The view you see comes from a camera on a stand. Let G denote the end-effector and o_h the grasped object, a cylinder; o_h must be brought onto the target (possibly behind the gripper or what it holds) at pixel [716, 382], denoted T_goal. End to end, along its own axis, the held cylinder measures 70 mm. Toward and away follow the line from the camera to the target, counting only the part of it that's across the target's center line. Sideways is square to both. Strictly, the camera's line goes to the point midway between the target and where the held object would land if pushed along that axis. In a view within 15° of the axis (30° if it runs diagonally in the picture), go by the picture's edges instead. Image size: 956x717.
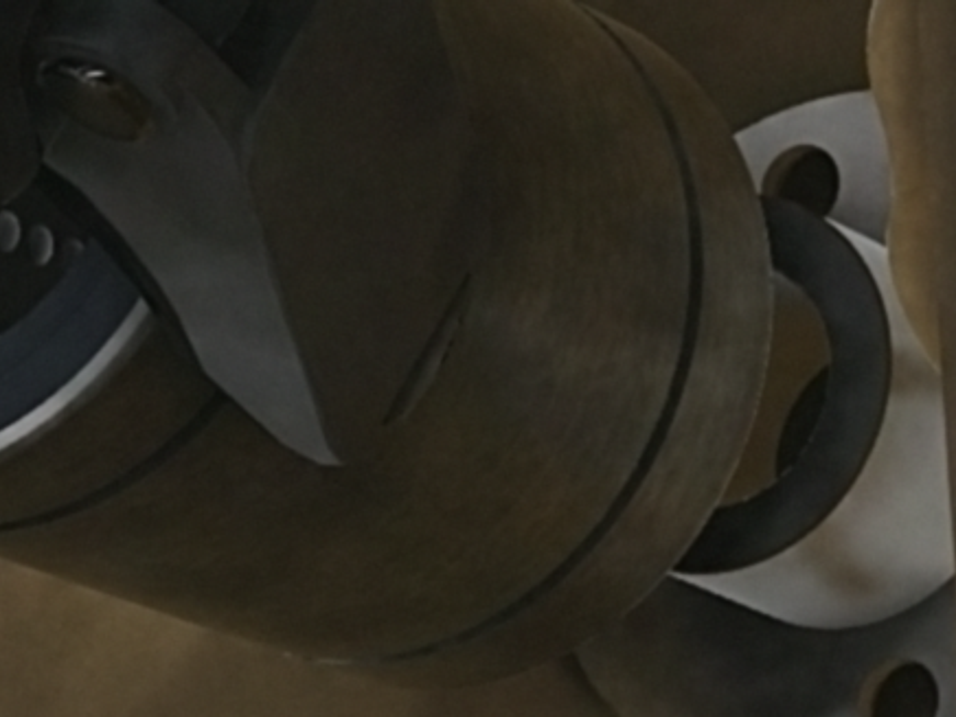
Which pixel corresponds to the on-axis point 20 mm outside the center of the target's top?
(577, 318)

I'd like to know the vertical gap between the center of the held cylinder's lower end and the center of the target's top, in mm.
10 mm

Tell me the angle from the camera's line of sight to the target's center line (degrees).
33°

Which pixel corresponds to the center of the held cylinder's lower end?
(467, 343)

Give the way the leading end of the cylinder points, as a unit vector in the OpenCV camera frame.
[0.50, 0.16, 0.85]

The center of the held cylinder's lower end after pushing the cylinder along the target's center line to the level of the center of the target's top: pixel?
(539, 375)

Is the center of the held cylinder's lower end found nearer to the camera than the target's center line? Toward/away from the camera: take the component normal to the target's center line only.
no

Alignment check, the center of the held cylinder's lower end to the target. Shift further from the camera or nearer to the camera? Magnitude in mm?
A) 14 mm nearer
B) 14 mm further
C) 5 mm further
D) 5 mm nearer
A
